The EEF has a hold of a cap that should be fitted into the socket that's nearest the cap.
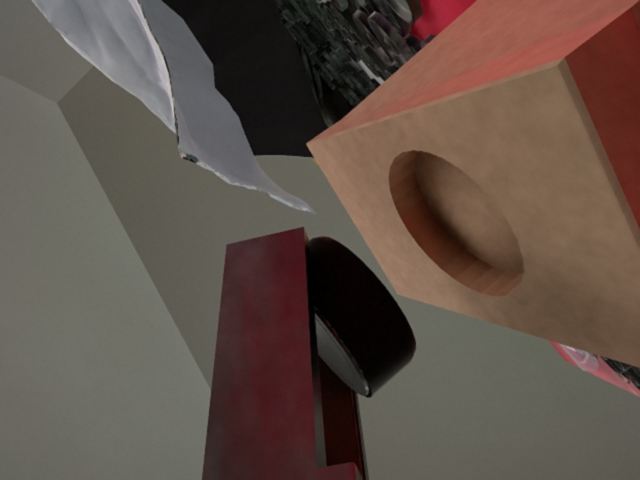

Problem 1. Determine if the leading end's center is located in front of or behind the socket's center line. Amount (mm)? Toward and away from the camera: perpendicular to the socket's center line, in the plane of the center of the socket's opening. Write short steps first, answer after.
Leading end at (363, 296), socket at (449, 226)
Gap along the axis ≈ 20.6 mm
Pushed straight in, it lands at (429, 242)
Its miss has a component of 26.2 px away from the viewer
Scale that way ≈ 2.02 px/mm
Offset = 26.2 / 2.02 = 13.0 mm
Final answer: 13.0 mm behind
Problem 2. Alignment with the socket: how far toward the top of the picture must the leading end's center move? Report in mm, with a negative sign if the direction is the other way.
0.0
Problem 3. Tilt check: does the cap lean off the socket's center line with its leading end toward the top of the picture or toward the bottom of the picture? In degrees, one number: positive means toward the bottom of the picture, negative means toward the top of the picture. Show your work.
Leading end at (363, 296)
10 mm back along its center line: (329, 323)
If it were straight, that would be at (329, 323)
The difference has a component of 0.0 px toward the bottom of the picture
At about 4.6 px/mm, that's 0.0 / 4.6 = 0.0 mm
Its back end leans asin(0.0 / 10) = 0° that way
Final answer: 0
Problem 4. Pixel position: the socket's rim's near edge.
(488, 194)
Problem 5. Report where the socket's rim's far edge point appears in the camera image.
(421, 248)
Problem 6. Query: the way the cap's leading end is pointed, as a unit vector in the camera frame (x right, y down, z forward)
[0.77, -0.58, 0.27]
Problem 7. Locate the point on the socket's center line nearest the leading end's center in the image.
(377, 284)
